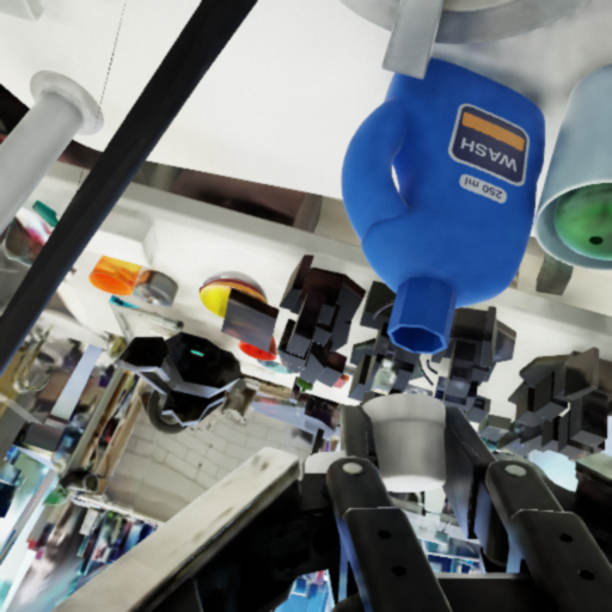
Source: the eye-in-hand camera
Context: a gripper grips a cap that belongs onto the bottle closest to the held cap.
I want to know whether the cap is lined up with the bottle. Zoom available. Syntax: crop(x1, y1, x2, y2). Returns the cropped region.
crop(320, 290, 560, 530)
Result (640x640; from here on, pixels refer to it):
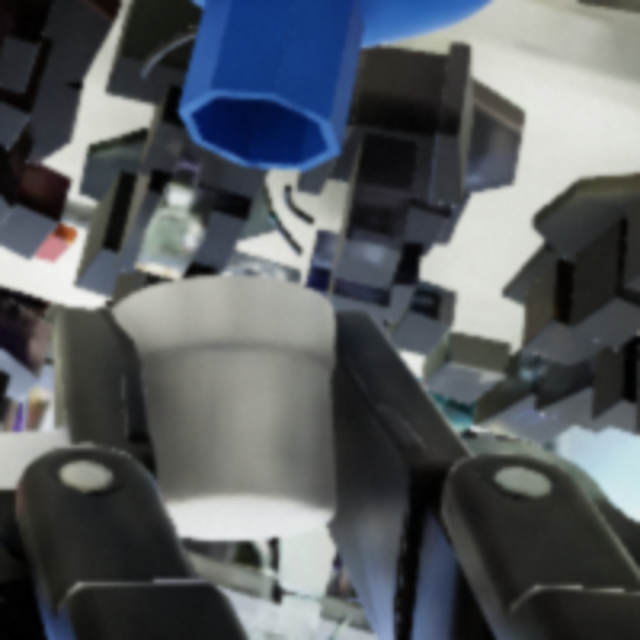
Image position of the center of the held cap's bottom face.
(220, 315)
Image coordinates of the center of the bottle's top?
(258, 131)
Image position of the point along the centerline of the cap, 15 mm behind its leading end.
(229, 445)
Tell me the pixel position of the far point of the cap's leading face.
(212, 352)
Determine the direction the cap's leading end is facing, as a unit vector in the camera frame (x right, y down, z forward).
[0.03, -0.85, 0.52]
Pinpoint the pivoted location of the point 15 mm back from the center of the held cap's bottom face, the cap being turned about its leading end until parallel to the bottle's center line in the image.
(192, 441)
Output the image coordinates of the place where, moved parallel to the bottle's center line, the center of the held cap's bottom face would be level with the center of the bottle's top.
(260, 132)
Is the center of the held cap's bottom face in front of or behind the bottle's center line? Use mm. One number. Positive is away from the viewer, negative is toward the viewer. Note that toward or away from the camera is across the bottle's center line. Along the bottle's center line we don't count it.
0
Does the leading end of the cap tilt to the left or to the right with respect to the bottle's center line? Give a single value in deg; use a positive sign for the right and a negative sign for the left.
-15.4
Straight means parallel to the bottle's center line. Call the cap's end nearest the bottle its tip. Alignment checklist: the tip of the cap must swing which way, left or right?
right
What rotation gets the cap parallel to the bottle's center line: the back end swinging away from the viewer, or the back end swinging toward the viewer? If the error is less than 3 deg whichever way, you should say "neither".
neither
